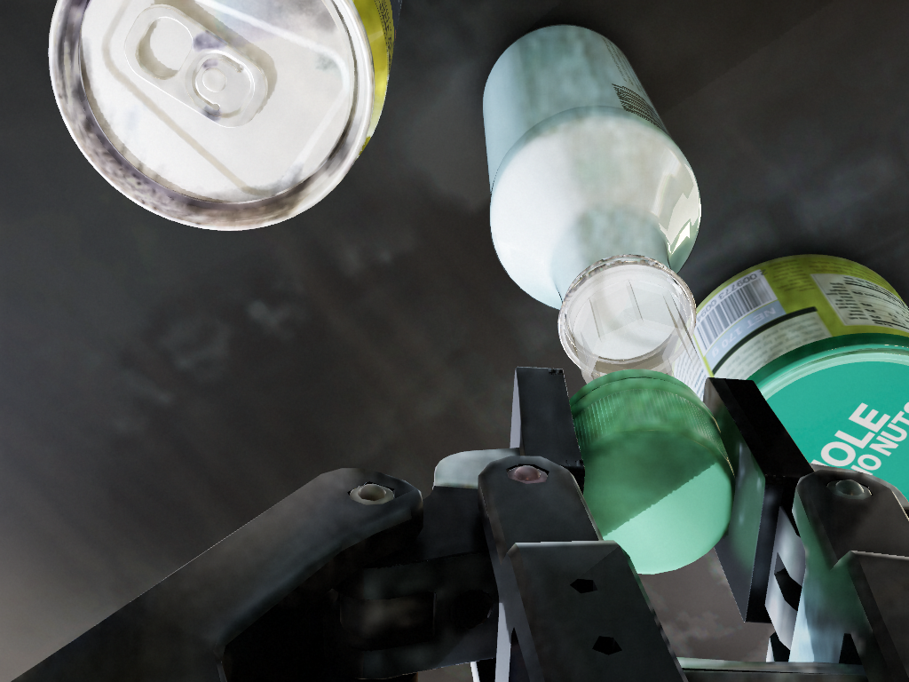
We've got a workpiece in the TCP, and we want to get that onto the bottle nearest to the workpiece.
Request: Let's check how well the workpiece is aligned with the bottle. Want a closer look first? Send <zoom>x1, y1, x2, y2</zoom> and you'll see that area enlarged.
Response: <zoom>400, 260, 780, 640</zoom>
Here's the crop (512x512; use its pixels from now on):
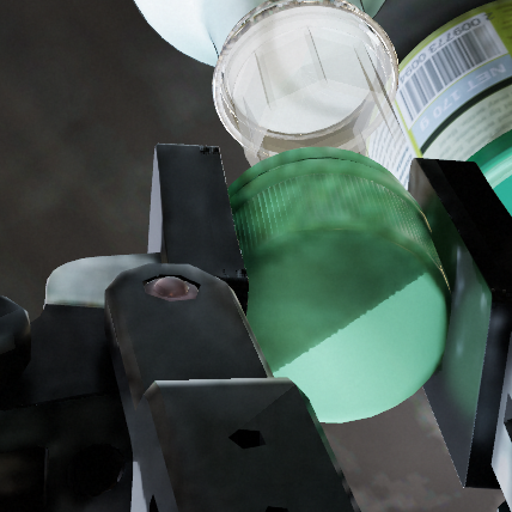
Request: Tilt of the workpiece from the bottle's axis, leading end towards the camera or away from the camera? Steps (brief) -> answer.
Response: If it were straight, the workpiece would be seen about 36° from end-on
It's seen about 30° from end-on
Its back end leans 36 - 30 = 6° towards the camera, so its leading end points away from the camera
Final answer: away
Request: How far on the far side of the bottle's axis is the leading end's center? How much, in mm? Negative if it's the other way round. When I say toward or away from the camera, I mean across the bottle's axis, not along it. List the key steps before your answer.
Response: Leading end at (312, 241), bottle at (325, 148)
Gap along the axis ≈ 22.1 mm
Pushed straight on, it lands at (286, 143)
Its miss has a component of 14.9 px towards the camera
Scale that way ≈ 6.49 px/mm
Offset = 14.9 / 6.49 = 2.3 mm
Final answer: -2.3
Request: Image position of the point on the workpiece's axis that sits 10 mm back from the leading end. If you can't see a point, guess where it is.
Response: (324, 285)
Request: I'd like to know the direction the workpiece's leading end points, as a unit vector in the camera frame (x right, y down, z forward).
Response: [0.02, -0.40, 0.92]
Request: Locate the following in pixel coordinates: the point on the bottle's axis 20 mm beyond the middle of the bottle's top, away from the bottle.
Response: (352, 236)
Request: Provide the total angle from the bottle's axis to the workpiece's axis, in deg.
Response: 7
